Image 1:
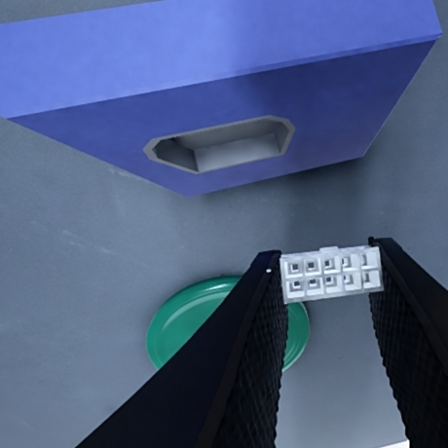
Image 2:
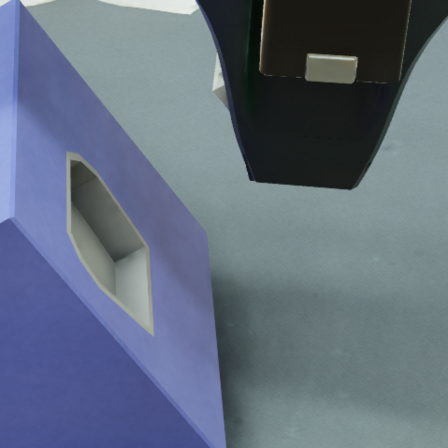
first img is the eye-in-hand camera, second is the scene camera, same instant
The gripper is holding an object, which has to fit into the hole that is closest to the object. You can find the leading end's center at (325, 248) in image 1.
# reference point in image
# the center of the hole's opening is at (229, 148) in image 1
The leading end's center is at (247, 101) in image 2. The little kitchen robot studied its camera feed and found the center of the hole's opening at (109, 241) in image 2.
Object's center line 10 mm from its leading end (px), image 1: (329, 287)
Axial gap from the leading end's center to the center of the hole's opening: 32.2 mm

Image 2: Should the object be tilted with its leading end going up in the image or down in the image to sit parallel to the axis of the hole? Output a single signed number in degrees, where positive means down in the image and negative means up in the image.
3

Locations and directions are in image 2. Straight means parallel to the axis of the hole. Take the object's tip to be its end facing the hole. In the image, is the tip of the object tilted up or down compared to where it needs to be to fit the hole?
up

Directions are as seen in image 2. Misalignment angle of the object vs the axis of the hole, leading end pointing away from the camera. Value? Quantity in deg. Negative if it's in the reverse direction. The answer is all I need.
9

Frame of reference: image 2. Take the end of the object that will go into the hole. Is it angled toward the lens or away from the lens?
Away from the lens

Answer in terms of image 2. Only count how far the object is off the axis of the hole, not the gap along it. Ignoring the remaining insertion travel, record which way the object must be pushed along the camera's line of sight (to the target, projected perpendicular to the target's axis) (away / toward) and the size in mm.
Toward, 14.7 mm

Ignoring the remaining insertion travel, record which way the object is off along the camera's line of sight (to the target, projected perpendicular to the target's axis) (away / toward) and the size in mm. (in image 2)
Away, 14.7 mm
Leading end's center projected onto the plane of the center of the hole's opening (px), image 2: (104, 181)
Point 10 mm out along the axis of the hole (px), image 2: (155, 216)
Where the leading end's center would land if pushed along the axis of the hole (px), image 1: (295, 132)
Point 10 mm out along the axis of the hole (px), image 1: (238, 184)

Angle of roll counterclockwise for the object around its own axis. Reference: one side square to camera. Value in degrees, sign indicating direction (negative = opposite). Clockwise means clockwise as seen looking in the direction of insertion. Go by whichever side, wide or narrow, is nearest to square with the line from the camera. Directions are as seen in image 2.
31
